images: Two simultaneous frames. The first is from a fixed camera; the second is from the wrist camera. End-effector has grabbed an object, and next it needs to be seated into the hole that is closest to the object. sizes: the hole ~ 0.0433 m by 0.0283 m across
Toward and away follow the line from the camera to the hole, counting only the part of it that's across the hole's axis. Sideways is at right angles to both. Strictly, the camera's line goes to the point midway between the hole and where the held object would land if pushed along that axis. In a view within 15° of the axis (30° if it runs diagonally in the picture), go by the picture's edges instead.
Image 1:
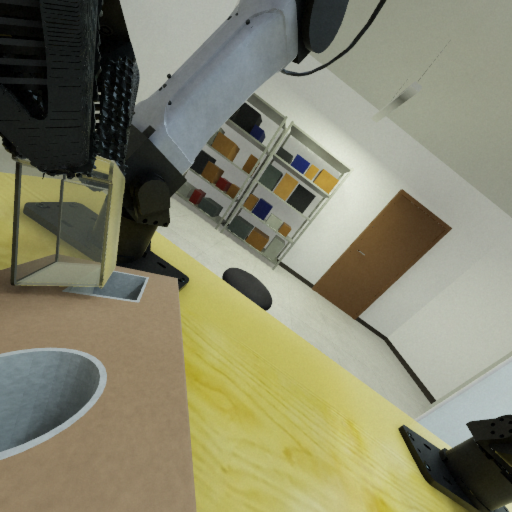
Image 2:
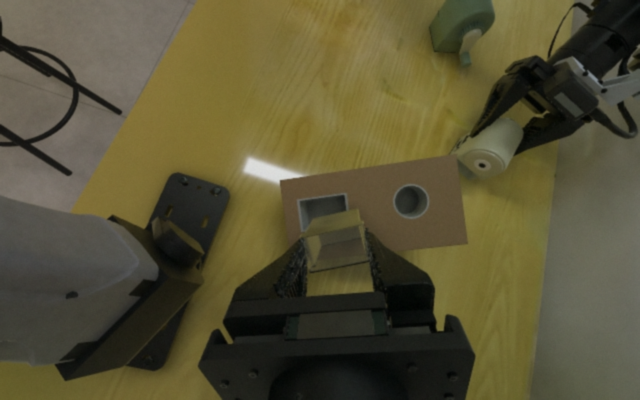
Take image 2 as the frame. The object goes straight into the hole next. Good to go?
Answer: No. Tilt the object's back end 8° toward the top of the picture, pivoting on its leading end. Turn it 6° clockwise, as seen from its back end. Move the object 15 mm to the left and 13 mm toward the top of the picture. Then slide it straight in.
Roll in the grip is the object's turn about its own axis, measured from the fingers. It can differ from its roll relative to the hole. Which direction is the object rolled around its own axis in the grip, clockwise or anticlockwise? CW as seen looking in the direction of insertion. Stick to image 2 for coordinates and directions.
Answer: anticlockwise
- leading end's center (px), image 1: (76, 275)
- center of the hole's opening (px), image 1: (115, 282)
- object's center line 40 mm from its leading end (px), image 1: (82, 194)
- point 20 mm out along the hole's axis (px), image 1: (124, 250)
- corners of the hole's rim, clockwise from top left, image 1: (67, 290), (99, 268), (146, 277), (136, 300)
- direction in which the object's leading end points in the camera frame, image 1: [-0.18, 0.98, 0.11]
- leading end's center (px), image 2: (339, 227)
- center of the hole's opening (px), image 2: (323, 212)
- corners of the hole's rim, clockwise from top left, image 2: (299, 200), (344, 194), (348, 224), (303, 230)
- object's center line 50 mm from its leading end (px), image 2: (336, 246)
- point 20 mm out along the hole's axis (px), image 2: (320, 214)
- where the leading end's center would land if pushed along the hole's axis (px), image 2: (339, 226)
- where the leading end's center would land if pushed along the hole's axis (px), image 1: (73, 284)
